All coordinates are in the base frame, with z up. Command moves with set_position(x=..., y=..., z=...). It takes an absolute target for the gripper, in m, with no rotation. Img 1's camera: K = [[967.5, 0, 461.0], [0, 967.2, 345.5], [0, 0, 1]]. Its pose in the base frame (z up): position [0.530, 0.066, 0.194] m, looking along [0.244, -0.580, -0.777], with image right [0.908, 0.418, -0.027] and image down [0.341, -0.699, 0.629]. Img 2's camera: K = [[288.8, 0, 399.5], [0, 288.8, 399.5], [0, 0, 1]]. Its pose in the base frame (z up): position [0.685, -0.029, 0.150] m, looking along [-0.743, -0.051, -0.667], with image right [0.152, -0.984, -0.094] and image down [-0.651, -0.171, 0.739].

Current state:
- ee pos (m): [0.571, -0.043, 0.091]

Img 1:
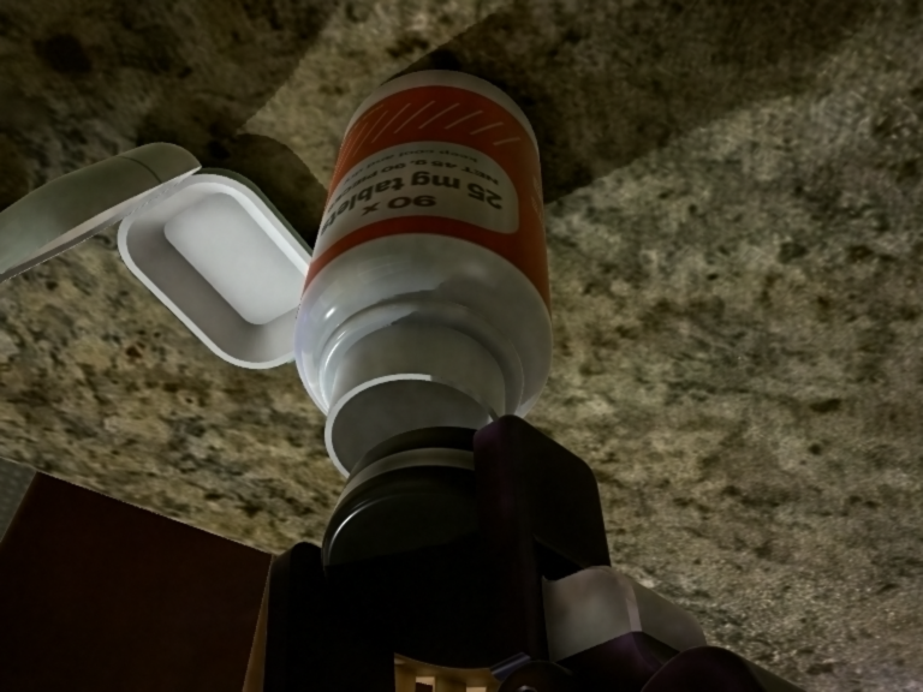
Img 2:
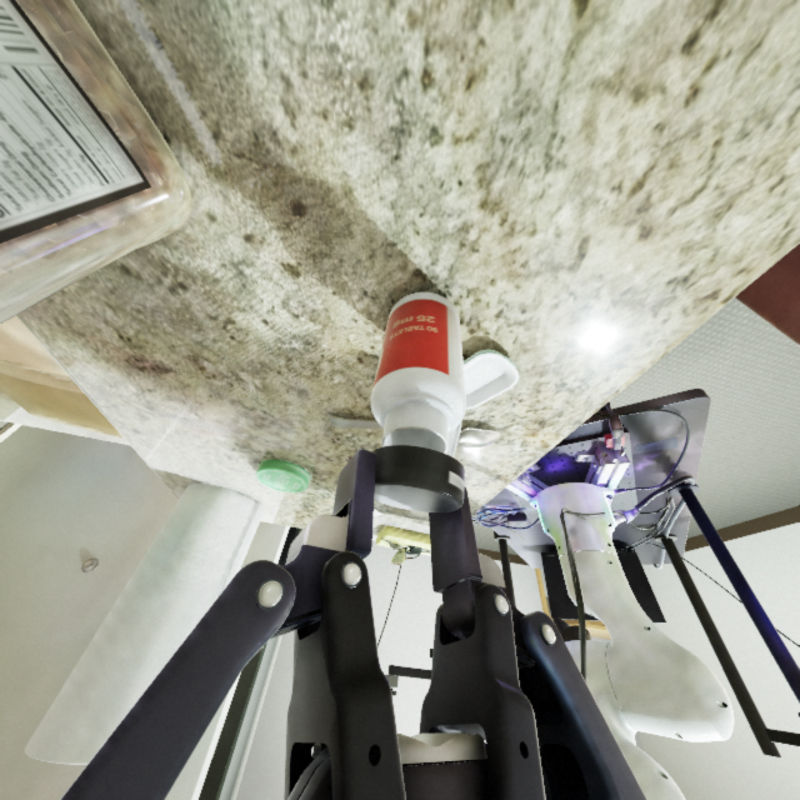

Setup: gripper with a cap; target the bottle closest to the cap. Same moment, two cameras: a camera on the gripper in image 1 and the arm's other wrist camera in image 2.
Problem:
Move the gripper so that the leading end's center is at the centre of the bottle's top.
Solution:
set_position(x=0.562, y=-0.043, z=0.076)
